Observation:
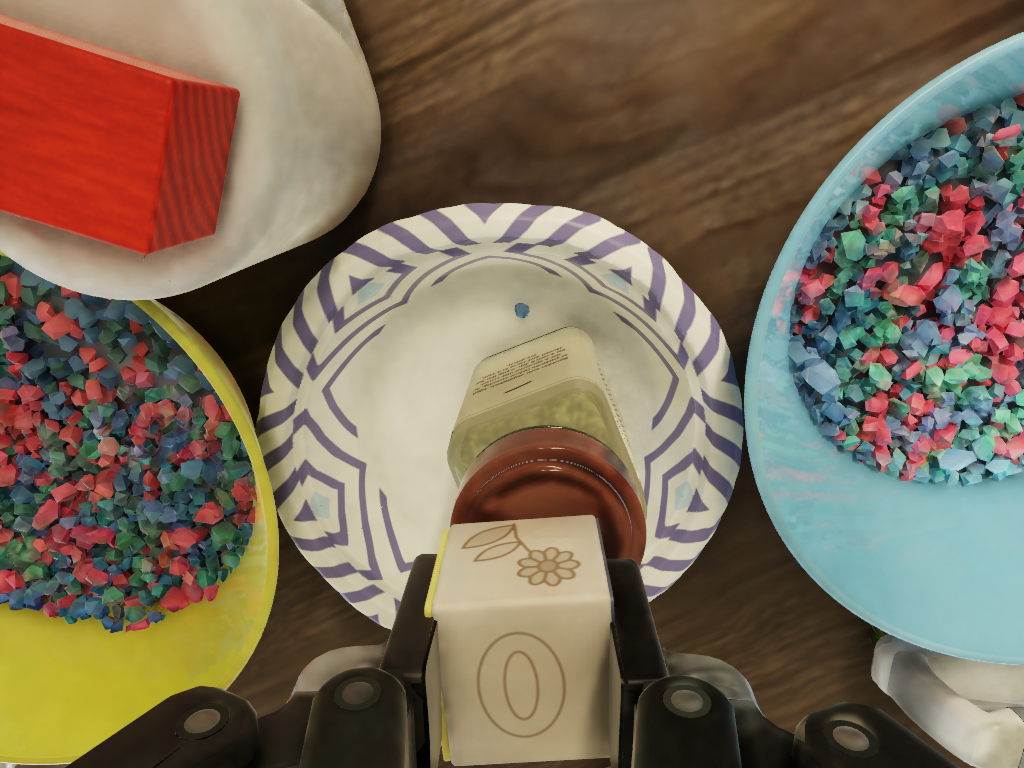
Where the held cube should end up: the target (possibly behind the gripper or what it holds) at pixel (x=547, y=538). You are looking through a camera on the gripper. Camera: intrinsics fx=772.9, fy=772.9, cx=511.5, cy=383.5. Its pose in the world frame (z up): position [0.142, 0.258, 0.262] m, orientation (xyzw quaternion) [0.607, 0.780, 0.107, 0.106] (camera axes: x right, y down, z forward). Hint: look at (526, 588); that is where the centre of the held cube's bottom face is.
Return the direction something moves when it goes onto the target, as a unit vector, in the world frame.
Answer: [0.00, 0.00, -1.00]
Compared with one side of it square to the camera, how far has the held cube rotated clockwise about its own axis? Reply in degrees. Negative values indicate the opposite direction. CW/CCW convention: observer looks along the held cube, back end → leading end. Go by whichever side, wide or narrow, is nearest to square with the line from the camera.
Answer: -5
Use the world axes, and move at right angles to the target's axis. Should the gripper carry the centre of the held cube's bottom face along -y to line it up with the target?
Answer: No
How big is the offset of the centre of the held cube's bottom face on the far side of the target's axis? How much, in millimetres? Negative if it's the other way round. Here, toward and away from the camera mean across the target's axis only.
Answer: 0
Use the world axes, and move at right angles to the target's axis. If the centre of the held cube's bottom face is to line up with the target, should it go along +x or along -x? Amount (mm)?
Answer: 1 mm -x
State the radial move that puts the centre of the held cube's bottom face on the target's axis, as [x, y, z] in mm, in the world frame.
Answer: [-0.9, 4.2, 0.0]
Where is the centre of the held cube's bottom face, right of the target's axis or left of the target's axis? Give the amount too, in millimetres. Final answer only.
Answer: 4 mm left
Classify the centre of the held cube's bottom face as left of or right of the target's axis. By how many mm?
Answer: 4 mm left
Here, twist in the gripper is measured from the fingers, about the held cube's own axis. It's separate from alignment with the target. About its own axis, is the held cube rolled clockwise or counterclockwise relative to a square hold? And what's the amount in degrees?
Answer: 5 degrees counterclockwise
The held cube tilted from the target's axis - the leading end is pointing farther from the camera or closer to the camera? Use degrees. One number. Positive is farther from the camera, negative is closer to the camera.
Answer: 2
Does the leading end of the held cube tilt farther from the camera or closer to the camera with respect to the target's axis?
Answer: Farther
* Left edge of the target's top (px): (448, 536)
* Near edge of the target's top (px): (548, 445)
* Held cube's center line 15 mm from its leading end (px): (526, 631)
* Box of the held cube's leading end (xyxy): [443, 512, 606, 659]
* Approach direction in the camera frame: [0.04, -0.30, 0.95]
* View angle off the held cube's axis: 30 degrees
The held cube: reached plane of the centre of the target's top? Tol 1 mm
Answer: No
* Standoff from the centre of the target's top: 21 mm
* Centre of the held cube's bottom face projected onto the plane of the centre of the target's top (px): (528, 537)
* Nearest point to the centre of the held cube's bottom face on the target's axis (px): (548, 589)
